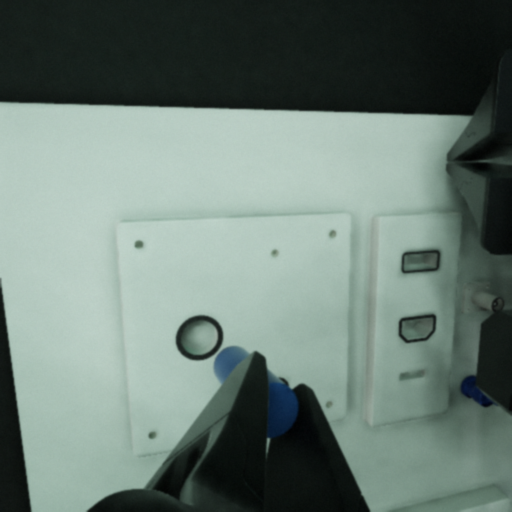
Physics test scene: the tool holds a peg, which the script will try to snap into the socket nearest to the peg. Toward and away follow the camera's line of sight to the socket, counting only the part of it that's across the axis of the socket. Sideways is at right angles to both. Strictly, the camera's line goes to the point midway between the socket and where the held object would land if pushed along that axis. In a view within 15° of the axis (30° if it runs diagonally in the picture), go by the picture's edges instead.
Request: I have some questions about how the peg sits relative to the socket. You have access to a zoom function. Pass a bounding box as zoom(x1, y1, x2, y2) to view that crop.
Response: zoom(70, 262, 320, 512)
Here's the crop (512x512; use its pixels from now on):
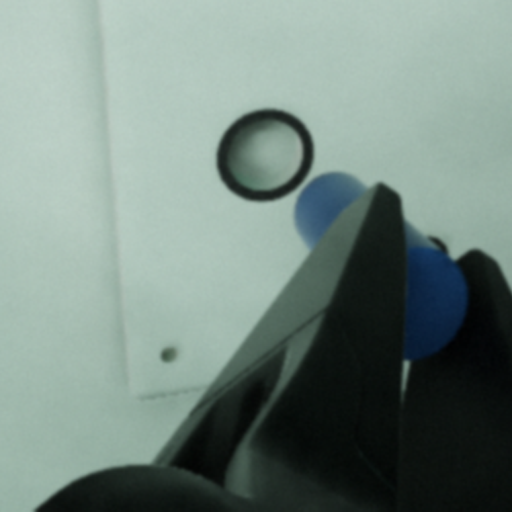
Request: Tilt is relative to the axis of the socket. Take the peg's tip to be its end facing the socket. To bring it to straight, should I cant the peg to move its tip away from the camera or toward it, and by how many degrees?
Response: Tip toward the camera, 8.2°
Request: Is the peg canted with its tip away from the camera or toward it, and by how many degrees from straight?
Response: Tip away from the camera, 8.2°
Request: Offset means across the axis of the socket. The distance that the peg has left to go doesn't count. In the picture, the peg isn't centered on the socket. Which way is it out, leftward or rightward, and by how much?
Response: Rightward, 7.9 mm
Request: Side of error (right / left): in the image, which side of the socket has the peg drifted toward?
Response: Right
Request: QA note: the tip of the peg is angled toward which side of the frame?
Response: Left
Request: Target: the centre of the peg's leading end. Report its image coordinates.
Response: x=333, y=211
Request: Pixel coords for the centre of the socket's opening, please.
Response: x=265, y=155
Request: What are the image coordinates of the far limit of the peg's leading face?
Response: x=349, y=247
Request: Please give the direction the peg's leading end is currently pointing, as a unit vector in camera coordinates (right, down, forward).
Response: [-0.29, -0.01, 0.96]
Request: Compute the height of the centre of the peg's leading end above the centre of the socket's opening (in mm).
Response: 32.4
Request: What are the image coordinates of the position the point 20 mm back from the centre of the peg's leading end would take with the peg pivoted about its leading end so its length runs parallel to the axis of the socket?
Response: x=358, y=261
